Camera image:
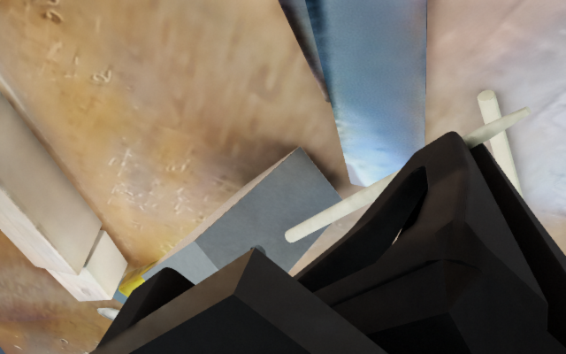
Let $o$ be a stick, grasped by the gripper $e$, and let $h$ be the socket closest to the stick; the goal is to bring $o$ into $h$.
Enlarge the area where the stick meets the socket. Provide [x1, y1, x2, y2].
[230, 180, 340, 290]
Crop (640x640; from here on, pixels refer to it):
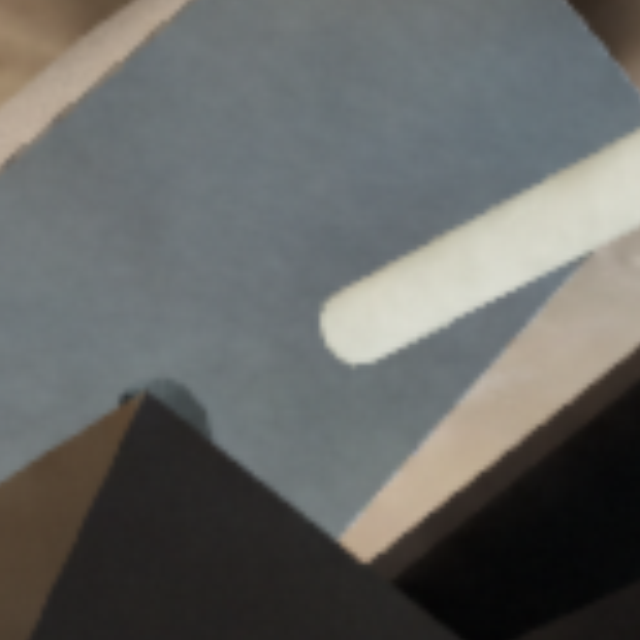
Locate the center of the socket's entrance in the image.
(164, 430)
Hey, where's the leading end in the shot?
(352, 328)
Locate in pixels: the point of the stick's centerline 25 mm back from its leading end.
(599, 197)
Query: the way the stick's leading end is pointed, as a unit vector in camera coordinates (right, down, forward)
[-0.56, 0.38, 0.74]
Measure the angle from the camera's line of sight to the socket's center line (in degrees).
37°
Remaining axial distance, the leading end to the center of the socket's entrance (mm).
12.8 mm
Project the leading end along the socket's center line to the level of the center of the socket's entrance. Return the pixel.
(240, 387)
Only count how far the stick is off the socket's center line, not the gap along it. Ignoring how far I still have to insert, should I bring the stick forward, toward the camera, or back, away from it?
I should bring it forward.
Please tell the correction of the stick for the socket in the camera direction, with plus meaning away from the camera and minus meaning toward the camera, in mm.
-7.1 mm
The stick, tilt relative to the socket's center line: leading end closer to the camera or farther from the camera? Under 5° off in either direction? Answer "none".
none
